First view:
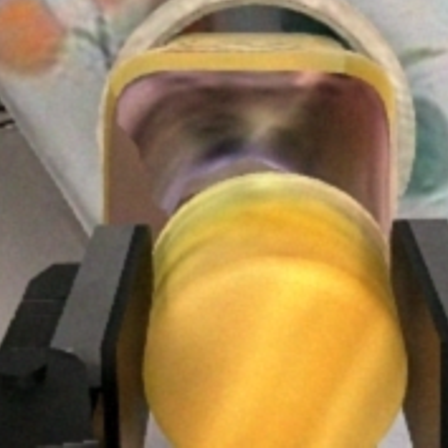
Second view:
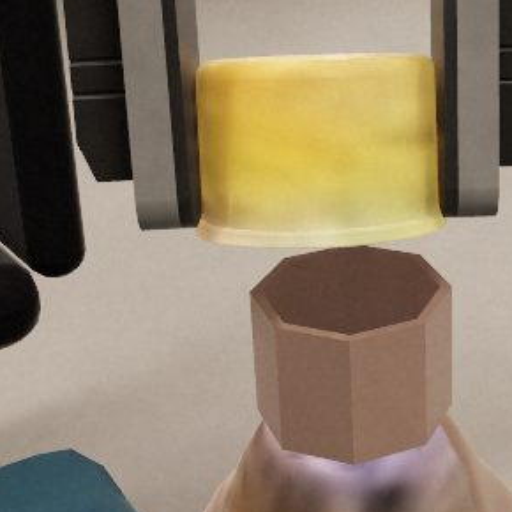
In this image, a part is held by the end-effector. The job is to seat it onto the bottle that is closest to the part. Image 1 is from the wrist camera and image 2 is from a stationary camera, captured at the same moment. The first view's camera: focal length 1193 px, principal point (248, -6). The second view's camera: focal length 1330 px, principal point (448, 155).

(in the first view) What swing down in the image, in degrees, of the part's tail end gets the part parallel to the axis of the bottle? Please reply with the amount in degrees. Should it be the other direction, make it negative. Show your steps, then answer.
Leading end at (271, 283)
20 mm back along its center line: (275, 372)
If it were straight, that would be at (273, 323)
The difference has a component of 50.6 px down in the image
At about 8.63 px/mm, that's 50.6 / 8.63 = 5.9 mm
Its tail end leans asin(5.9 / 20) = 17° that way, so its leading end points up in the image
Answer: -17
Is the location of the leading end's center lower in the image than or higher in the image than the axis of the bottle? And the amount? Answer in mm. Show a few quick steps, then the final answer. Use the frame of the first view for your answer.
Leading end at (271, 283), bottle at (245, 268)
Gap along the axis ≈ 9.2 mm
Pushed straight on, it lands at (271, 268)
Its miss has a component of 0.3 px down in the image
Scale that way ≈ 7.13 px/mm
Offset = 0.3 / 7.13 = 0.0 mm
Answer: 0.0 mm
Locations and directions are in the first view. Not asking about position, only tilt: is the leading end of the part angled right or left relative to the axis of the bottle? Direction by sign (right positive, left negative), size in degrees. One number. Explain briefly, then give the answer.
Leading end at (271, 283)
20 mm back along its center line: (275, 372)
If it were straight, that would be at (273, 323)
The difference has a component of 2.1 px right
At about 8.65 px/mm, that's 2.1 / 8.65 = 0.2 mm
Its tail end leans asin(0.2 / 20) = 1° that way, so its leading end points left
Answer: -1
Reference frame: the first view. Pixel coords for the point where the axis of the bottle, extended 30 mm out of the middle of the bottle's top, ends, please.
(242, 325)
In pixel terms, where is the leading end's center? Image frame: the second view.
(322, 227)
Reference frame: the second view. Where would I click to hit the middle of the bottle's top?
(351, 289)
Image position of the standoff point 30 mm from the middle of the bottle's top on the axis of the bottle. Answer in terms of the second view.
(344, 77)
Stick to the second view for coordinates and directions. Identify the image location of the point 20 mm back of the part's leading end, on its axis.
(315, 74)
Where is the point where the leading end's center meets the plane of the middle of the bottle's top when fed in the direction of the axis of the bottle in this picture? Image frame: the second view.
(324, 289)
